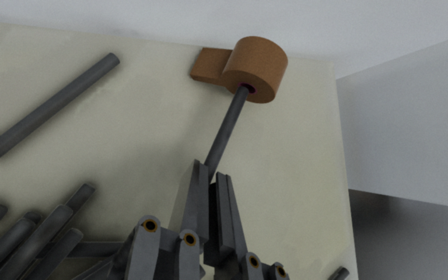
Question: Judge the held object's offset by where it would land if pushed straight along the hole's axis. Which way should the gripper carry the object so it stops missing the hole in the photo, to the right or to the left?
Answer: It should carry it to the right.

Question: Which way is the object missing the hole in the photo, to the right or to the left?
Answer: It's missing it to the left.

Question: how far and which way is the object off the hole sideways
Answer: 3 mm left

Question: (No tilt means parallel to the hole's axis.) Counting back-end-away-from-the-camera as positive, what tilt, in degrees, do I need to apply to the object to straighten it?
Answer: 4 degrees

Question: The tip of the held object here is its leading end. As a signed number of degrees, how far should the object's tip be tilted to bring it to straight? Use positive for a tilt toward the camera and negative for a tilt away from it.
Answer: +4°
